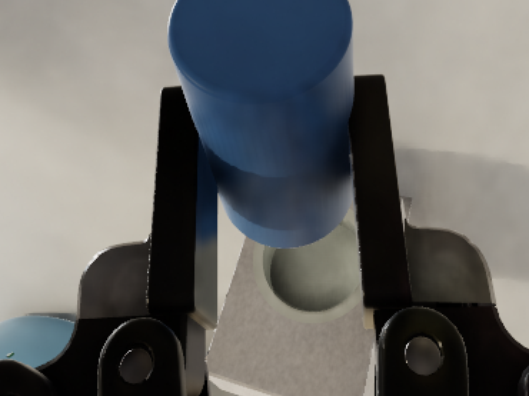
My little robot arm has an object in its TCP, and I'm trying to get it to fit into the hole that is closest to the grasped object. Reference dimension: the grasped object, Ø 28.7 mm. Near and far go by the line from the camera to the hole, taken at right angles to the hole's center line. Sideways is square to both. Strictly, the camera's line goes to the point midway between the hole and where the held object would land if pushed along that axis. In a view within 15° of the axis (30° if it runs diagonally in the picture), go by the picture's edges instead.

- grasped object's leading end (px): (286, 182)
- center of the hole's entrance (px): (313, 257)
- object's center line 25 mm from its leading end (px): (276, 124)
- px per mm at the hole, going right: 3.5
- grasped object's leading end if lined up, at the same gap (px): (266, 155)
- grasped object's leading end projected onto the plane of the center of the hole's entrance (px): (330, 280)
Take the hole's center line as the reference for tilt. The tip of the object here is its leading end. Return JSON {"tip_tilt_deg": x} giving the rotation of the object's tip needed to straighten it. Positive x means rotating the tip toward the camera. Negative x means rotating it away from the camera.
{"tip_tilt_deg": 2}
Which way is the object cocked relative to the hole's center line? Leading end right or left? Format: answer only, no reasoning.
left
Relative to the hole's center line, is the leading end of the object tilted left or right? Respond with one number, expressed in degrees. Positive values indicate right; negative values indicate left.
-6
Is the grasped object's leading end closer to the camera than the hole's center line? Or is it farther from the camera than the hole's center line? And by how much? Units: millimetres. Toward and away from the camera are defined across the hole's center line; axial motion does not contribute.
7.9 mm closer
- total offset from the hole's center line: 8.1 mm
